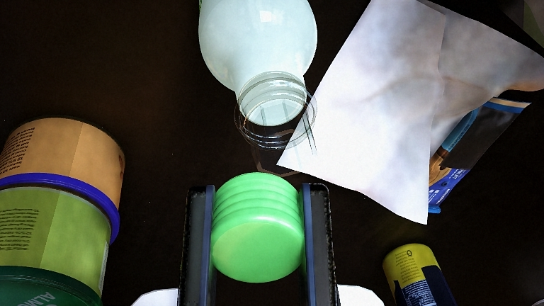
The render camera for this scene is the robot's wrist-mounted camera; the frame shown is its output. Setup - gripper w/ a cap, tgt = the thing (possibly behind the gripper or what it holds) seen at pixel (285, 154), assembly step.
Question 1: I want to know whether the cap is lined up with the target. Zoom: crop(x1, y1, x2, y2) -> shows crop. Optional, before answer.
crop(100, 56, 350, 306)
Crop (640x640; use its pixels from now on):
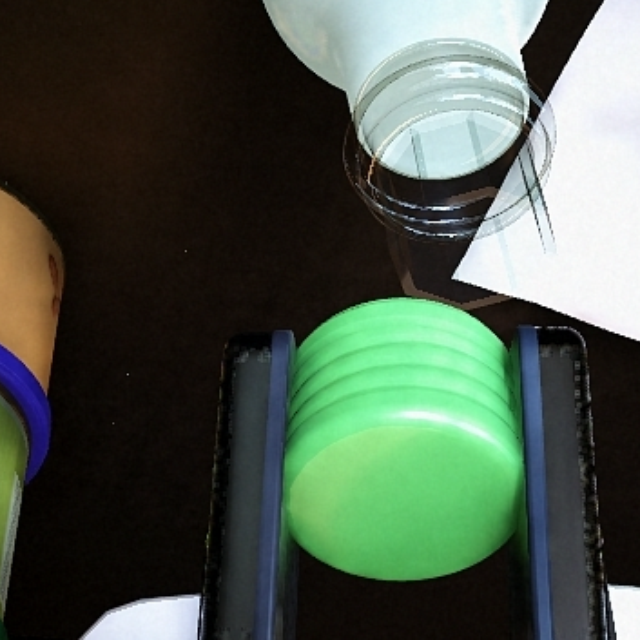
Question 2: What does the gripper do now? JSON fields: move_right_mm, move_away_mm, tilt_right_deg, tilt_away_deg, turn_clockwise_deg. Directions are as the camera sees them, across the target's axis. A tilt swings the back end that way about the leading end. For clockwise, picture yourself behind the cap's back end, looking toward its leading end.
{"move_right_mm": 10.8, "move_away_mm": -3.2, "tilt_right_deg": 5, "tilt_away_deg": 8, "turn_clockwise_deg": 0}
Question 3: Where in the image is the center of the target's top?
[474, 252]
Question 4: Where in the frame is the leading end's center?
[402, 382]
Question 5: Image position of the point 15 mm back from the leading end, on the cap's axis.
[402, 486]
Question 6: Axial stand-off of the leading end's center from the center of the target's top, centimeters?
1.5 cm
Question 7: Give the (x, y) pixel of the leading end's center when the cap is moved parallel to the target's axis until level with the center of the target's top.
[388, 287]
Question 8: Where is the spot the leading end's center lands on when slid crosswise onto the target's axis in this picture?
[495, 346]
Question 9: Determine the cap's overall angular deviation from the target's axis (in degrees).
10°
